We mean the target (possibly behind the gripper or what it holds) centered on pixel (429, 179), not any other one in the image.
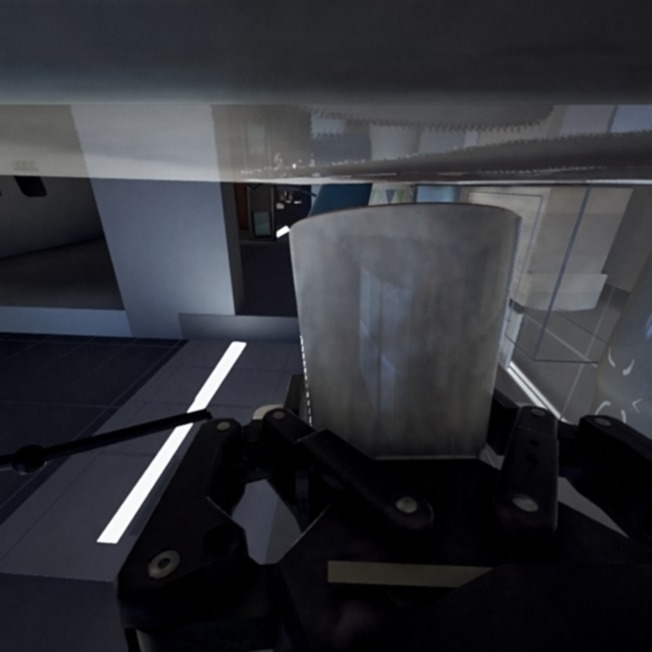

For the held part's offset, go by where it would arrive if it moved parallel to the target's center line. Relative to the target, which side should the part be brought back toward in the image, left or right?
Right

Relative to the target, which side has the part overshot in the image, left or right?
Left

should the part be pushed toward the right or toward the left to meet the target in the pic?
toward the right

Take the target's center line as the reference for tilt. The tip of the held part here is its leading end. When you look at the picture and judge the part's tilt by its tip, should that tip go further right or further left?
The tip should go further right.

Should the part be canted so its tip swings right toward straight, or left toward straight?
Right

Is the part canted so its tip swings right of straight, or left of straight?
Left

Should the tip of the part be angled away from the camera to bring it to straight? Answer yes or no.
no

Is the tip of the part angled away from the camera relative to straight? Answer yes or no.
yes
